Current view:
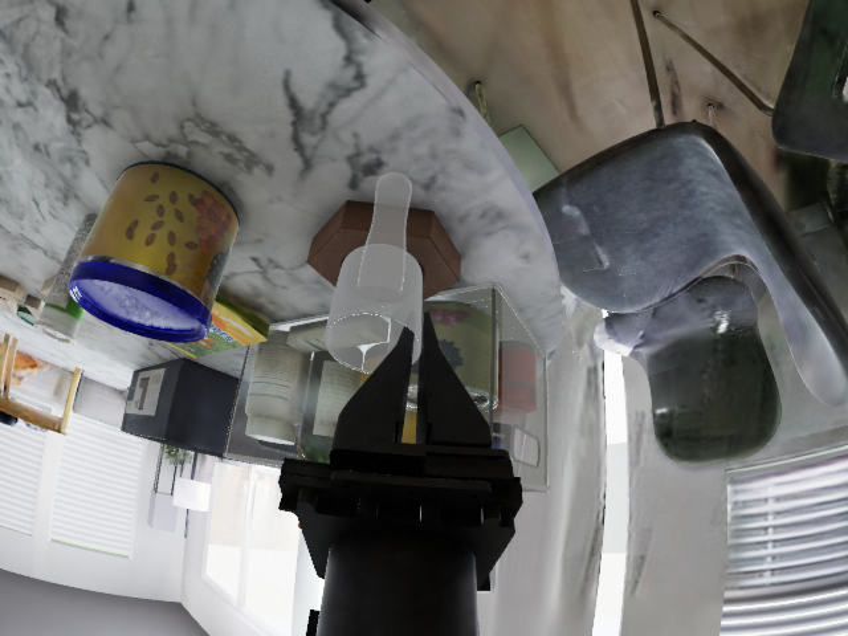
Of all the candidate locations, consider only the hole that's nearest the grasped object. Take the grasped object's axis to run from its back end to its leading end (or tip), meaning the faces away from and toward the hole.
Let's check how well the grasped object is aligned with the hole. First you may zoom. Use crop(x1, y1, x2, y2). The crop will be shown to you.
crop(270, 170, 540, 440)
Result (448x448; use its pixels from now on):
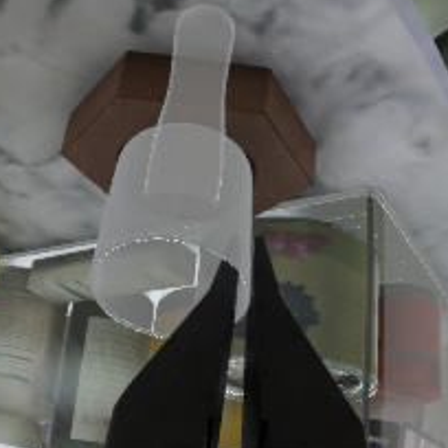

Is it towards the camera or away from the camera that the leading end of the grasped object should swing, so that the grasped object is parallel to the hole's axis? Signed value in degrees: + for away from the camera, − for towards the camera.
-16

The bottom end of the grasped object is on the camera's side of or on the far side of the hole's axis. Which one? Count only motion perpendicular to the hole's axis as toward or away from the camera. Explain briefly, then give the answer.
Leading end at (184, 172), hole at (186, 170)
Gap along the axis ≈ 8.5 mm
Pushed straight in, it lands at (187, 150)
Its miss has a component of 20.0 px towards the camera
Scale that way ≈ 1.54 px/mm
Offset = 20.0 / 1.54 = 13.0 mm
Answer: camera's side

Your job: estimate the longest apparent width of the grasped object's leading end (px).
134 px

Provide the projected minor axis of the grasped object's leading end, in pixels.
96 px

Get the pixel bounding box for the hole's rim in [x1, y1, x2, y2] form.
[115, 129, 256, 204]

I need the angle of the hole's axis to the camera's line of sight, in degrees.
60°

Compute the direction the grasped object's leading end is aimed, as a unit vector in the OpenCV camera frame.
[0.03, -0.76, 0.64]

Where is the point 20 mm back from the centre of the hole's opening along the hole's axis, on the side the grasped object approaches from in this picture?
(178, 221)

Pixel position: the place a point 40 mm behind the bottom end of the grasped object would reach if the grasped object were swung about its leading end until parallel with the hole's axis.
(168, 288)
